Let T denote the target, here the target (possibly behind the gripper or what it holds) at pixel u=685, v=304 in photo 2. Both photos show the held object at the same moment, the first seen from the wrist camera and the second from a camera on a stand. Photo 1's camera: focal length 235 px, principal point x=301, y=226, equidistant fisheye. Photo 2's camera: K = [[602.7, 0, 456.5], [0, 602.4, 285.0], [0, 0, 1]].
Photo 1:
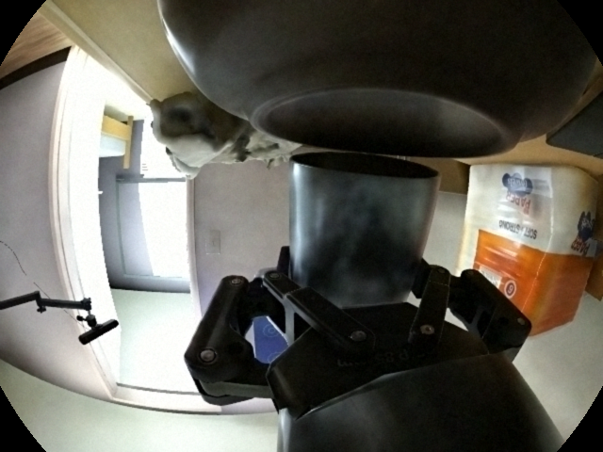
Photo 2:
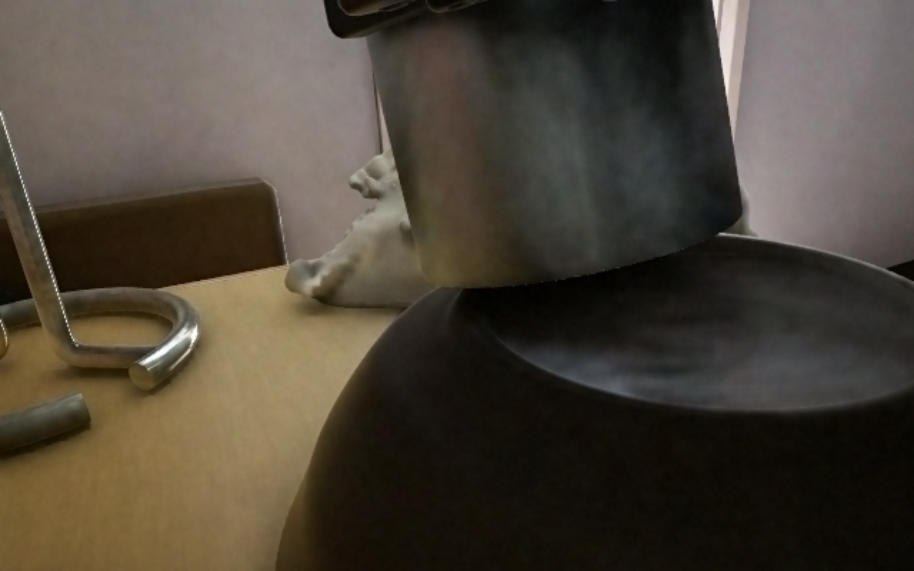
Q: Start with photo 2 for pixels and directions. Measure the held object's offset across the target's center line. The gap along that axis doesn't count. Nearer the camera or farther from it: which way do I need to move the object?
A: Nearer the camera.

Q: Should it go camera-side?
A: Yes.

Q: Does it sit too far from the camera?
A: Yes.

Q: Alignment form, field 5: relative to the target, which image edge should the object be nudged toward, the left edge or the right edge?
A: Right edge

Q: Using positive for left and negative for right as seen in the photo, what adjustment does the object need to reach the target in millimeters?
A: -27.1 mm

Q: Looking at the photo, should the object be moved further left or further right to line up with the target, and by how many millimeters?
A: Further right, 27.1 mm

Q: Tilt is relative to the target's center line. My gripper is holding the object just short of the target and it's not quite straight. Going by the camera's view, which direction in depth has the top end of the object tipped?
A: Away from the camera

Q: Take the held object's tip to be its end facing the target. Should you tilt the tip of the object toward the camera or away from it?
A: away

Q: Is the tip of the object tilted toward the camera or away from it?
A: toward

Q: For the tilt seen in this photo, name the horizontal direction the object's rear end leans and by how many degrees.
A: Left, 12°
